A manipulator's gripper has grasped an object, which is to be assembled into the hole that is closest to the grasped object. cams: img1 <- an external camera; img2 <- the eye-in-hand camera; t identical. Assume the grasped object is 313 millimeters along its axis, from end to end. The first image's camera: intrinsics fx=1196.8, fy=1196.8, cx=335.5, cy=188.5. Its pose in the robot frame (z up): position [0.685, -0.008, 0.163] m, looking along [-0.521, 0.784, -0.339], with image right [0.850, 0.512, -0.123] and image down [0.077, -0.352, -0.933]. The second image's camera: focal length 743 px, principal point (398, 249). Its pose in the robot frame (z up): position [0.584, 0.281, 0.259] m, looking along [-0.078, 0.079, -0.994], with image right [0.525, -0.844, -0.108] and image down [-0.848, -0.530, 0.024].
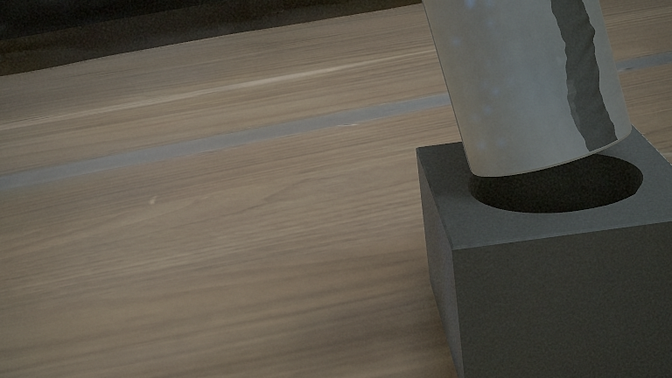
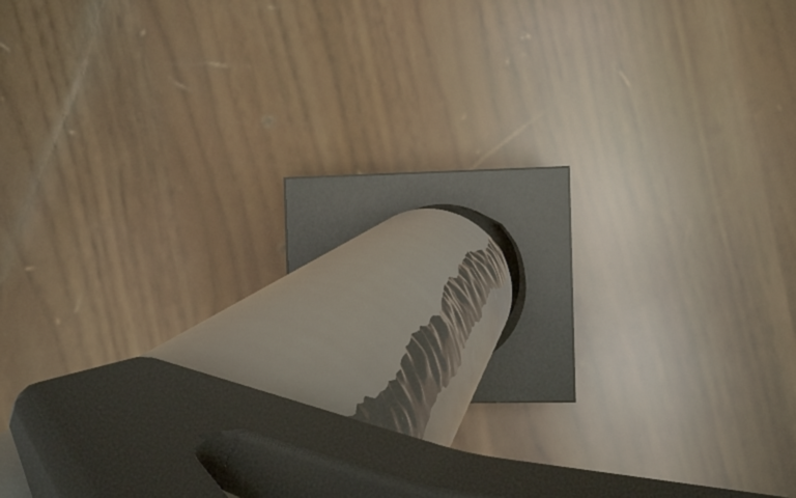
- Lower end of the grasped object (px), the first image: (549, 152)
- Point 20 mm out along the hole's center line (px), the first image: (549, 111)
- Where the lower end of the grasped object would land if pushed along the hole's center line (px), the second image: (431, 287)
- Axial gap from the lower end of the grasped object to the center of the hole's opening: 7 mm
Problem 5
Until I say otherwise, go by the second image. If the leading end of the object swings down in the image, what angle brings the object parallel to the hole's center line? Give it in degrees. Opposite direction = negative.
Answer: +10
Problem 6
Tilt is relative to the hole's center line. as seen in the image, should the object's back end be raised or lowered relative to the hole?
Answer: it should be raised.
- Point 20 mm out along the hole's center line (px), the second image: (438, 292)
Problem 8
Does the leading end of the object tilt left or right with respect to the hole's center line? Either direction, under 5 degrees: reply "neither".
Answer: Right
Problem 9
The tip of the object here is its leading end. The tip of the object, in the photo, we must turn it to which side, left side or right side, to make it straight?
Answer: left
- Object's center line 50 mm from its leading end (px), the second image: (376, 346)
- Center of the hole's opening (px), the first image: (554, 180)
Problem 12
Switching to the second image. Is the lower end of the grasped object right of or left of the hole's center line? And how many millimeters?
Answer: Left, 3 mm
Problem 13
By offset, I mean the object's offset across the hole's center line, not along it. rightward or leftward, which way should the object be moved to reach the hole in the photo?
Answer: rightward
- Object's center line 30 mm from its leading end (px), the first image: (521, 47)
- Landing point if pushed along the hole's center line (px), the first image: (551, 177)
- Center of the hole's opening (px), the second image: (441, 287)
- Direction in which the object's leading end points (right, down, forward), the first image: [0.29, 0.94, 0.17]
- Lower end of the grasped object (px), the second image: (429, 289)
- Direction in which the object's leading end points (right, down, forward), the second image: [0.27, -0.19, 0.95]
